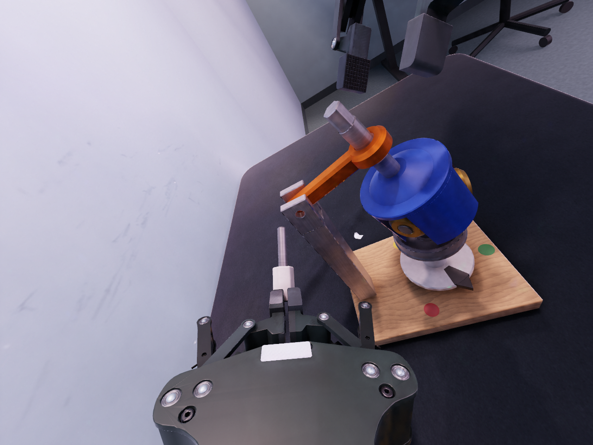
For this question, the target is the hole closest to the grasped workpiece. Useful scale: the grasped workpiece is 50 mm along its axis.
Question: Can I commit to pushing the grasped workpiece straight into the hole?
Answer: Not yet. Tilt the grasped workpiece's back end 27° toward the viewer, pivoting on its leading end. Move the grasped workpiece 14 mm to the right and 9 mm toward the viewer. Then push it straight in.
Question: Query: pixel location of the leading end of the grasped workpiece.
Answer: (281, 227)
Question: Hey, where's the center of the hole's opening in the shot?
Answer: (300, 214)
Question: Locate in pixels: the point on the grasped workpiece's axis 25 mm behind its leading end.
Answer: (282, 262)
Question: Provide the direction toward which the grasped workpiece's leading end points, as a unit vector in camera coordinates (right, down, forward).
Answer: [-0.06, -0.95, 0.30]
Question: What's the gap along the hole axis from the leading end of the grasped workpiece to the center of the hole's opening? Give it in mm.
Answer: 3 mm
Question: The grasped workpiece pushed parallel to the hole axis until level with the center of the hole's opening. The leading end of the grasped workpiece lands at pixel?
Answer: (281, 224)
